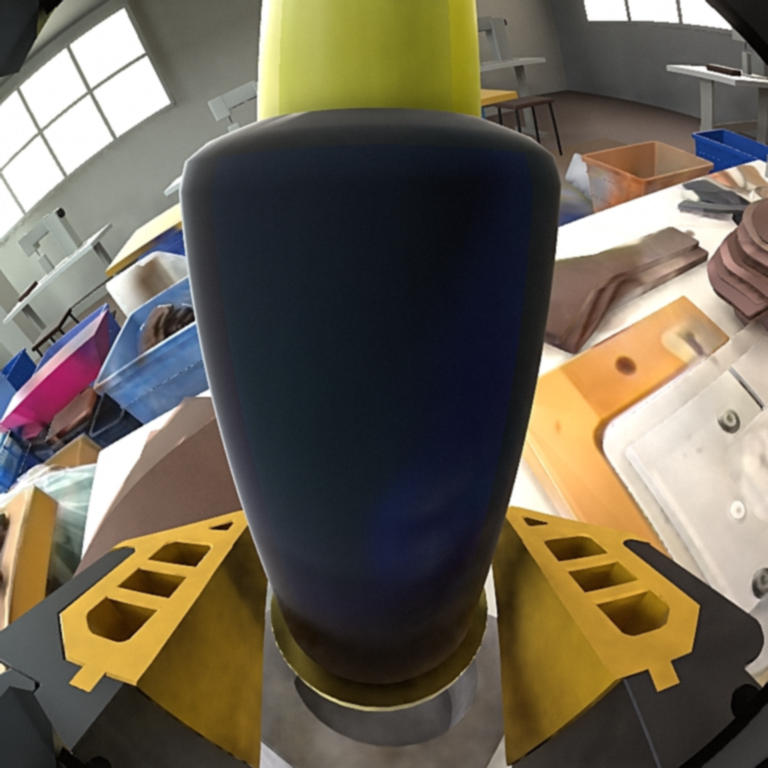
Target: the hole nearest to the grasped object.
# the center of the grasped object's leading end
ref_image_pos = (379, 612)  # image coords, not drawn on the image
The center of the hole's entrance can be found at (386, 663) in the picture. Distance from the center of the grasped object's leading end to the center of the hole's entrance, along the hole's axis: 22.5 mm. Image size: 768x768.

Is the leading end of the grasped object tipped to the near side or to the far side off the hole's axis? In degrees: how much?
far side, 20°

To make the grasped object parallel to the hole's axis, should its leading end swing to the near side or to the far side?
near side

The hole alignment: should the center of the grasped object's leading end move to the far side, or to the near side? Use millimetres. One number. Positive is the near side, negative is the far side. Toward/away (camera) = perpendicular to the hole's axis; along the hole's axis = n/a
2.4

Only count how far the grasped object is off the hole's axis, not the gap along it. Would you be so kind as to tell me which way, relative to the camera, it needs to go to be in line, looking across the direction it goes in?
Toward the camera

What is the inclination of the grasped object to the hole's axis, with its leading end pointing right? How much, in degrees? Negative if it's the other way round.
5

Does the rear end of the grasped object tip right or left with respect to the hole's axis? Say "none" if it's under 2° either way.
left

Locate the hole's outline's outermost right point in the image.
(477, 682)

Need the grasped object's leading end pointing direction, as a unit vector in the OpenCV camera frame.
[0.00, 0.81, 0.59]

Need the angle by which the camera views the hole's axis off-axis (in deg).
33°

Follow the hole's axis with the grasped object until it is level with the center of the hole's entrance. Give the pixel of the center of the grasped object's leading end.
(368, 652)
